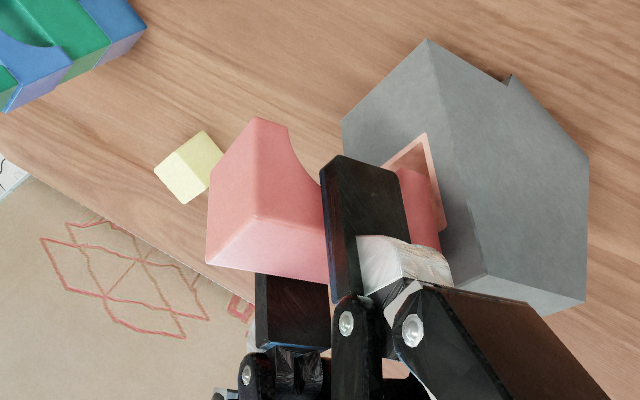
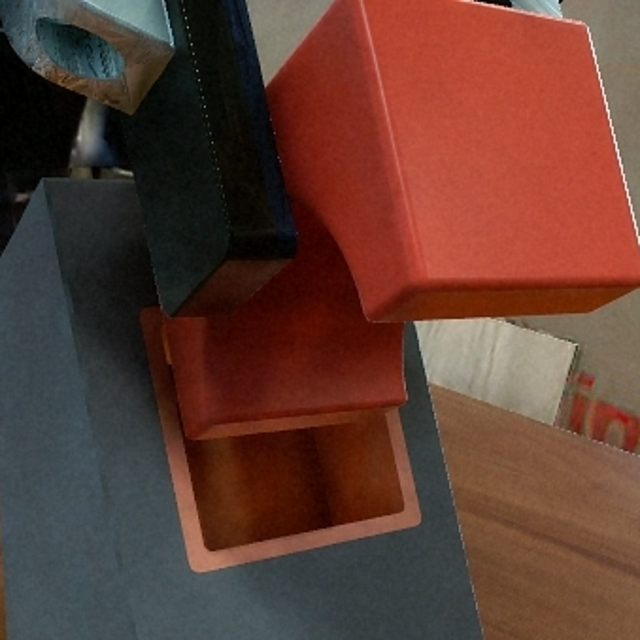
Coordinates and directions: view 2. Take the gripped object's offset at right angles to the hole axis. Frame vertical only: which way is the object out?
Toward the top
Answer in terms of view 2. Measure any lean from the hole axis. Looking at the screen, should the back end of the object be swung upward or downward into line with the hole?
downward
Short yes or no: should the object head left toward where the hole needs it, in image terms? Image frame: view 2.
No
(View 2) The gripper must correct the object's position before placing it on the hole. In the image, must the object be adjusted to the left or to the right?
To the right
